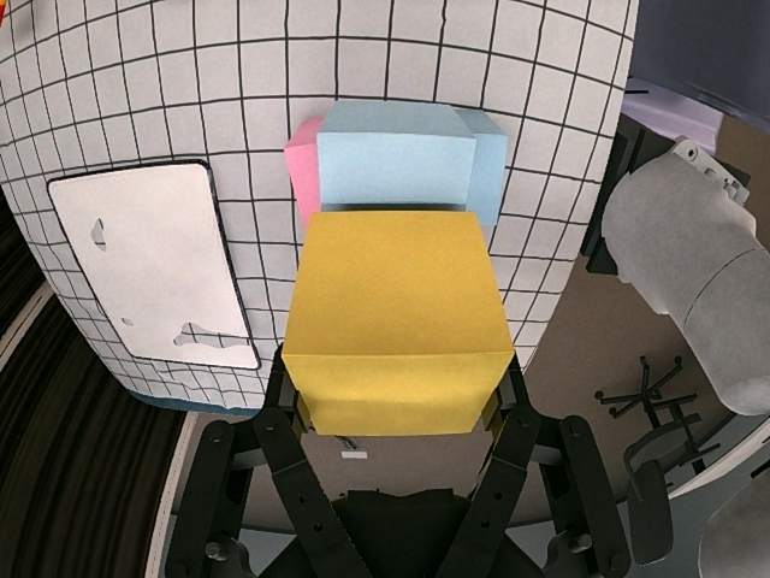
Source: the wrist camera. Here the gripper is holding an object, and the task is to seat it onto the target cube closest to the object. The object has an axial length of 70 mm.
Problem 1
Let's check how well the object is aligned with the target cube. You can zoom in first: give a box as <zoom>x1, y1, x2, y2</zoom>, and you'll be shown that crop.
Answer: <zoom>150, 90, 600, 540</zoom>
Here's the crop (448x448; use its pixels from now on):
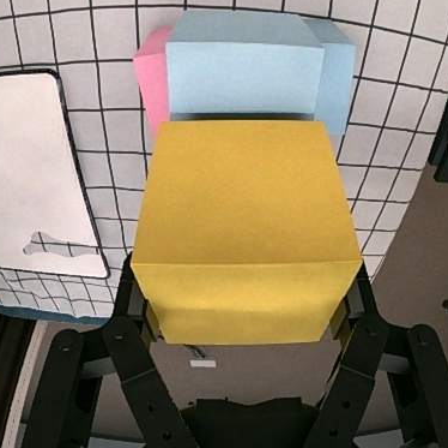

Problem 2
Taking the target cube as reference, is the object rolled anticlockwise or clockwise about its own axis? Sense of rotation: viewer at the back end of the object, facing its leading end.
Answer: anticlockwise

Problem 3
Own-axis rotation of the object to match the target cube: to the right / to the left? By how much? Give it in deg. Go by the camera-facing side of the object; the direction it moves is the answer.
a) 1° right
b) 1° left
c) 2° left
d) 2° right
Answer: d

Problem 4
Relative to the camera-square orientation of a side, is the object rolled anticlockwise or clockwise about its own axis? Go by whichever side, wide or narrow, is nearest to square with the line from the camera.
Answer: clockwise

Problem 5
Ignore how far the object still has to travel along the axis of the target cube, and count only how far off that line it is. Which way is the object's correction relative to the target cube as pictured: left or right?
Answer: Right

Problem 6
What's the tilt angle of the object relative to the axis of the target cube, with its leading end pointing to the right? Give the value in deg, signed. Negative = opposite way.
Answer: 1

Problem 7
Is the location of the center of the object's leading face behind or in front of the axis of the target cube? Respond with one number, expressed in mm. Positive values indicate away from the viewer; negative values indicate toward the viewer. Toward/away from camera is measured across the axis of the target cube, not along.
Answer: 27.2

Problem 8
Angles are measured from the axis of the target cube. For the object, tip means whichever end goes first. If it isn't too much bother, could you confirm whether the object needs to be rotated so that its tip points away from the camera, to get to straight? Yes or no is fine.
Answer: Yes

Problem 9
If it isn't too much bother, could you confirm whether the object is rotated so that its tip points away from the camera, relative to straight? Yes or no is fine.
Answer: No

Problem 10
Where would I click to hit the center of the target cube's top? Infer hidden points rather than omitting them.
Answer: (242, 114)

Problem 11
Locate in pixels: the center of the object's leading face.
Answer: (241, 178)

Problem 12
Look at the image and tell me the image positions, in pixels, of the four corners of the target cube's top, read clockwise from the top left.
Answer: (164, 41), (327, 48), (304, 176), (172, 173)

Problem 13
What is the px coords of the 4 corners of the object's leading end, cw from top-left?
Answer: (159, 120), (323, 120), (302, 222), (178, 223)

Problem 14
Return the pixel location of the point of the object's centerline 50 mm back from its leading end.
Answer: (243, 267)

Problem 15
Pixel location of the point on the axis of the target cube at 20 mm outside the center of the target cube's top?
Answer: (244, 136)

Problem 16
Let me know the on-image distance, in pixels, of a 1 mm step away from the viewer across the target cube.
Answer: 1.9

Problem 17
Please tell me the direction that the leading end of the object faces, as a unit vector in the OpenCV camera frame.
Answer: [-0.01, -0.75, 0.67]

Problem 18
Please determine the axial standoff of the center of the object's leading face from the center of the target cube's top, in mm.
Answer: 14.0 mm

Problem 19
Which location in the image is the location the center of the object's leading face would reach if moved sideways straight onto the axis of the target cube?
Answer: (243, 129)

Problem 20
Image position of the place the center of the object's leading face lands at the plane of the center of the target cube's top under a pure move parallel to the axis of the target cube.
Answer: (240, 161)
